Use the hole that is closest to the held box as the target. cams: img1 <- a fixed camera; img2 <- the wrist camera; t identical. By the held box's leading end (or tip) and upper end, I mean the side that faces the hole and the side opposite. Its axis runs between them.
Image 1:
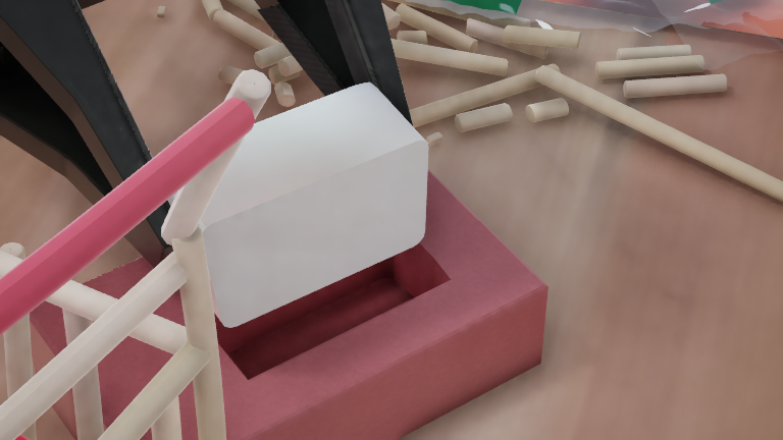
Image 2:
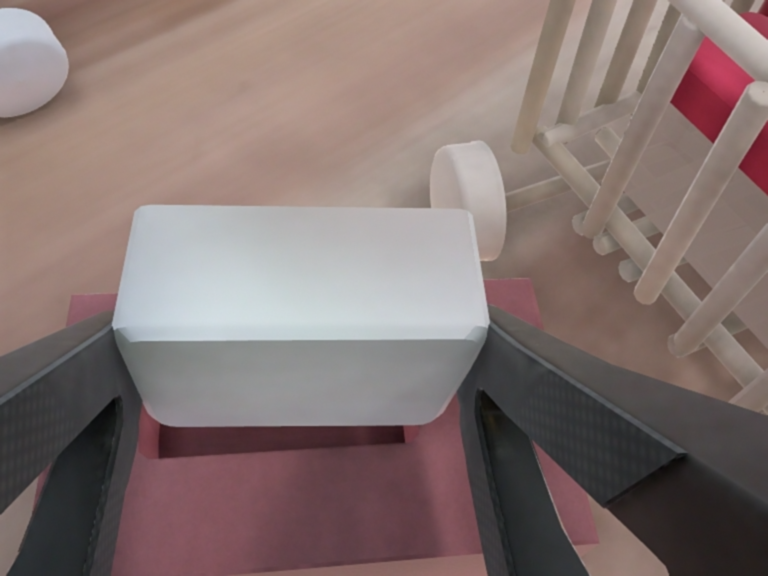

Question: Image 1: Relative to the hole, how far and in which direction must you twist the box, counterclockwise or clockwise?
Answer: Twist it 2.8° counterclockwise.

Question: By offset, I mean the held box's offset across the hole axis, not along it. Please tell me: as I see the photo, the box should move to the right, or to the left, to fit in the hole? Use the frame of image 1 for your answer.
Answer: To the right

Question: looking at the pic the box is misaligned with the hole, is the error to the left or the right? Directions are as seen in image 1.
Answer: to the left

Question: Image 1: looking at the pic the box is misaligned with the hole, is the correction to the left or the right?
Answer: to the right
